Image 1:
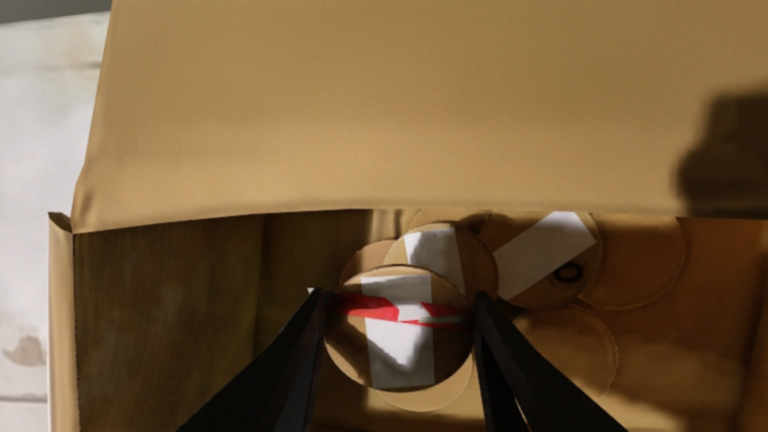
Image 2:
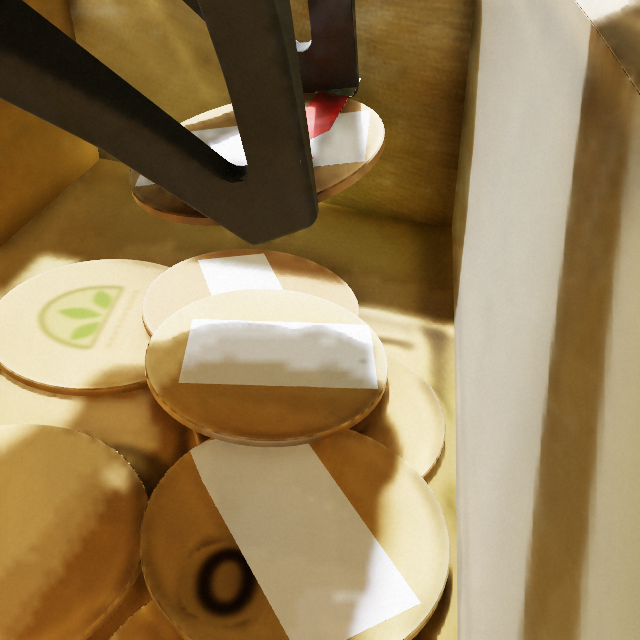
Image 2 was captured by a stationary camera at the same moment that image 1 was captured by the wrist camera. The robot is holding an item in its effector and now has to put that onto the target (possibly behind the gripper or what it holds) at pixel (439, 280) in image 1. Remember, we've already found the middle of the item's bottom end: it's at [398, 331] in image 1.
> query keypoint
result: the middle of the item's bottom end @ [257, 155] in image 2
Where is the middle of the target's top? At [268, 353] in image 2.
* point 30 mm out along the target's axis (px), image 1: [441, 303]
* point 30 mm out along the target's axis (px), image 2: [273, 239]
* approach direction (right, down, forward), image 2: [-0.08, 0.81, 0.58]
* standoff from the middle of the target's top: 41.1 mm
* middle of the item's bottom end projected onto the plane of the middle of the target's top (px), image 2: [252, 310]
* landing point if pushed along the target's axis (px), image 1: [405, 294]
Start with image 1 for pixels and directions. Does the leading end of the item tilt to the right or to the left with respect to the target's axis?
left
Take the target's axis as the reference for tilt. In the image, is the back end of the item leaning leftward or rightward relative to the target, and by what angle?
Rightward, 6.0°
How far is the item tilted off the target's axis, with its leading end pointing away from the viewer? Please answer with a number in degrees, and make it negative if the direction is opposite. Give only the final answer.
-13.0
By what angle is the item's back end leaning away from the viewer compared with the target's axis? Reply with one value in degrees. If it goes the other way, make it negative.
13.0
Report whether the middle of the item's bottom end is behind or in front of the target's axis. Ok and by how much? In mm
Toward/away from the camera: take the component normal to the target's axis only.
behind, 8.0 mm
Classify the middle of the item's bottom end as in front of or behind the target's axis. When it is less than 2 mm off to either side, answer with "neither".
behind
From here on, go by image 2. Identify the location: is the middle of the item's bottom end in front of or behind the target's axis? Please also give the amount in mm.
behind, 17.0 mm
